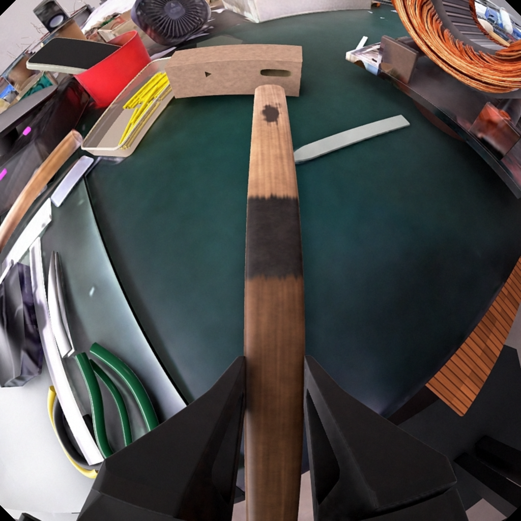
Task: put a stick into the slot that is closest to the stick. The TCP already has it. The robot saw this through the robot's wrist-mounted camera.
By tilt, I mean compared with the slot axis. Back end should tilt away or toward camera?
away

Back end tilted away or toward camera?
toward

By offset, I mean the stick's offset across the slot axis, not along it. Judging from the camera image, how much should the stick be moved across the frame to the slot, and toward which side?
3.4 mm toward the right

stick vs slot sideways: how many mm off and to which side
3.4 mm, left

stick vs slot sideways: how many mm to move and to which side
3.4 mm, right

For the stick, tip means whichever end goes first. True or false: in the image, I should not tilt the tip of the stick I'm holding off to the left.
True
